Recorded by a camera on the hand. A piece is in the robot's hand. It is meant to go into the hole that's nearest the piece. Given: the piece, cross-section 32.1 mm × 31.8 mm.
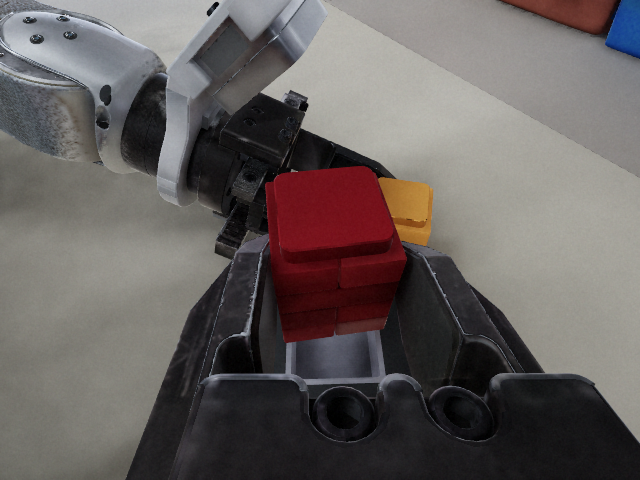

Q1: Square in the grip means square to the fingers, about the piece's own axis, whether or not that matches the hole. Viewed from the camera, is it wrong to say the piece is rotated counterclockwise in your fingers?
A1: No

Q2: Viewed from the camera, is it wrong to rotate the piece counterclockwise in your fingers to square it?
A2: Yes

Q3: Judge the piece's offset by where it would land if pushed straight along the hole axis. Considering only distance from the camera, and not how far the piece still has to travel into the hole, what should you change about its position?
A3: Move it closer to the camera

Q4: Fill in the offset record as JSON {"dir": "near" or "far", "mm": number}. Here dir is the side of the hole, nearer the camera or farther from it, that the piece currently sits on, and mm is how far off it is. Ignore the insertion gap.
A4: {"dir": "far", "mm": 3}

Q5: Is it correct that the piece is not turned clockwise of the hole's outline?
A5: Yes

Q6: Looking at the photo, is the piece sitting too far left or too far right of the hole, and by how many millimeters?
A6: Too far left, 3 mm

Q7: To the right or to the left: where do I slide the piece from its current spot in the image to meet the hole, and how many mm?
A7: To the right, 3 mm

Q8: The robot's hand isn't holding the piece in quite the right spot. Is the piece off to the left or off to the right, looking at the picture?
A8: It's off to the left.
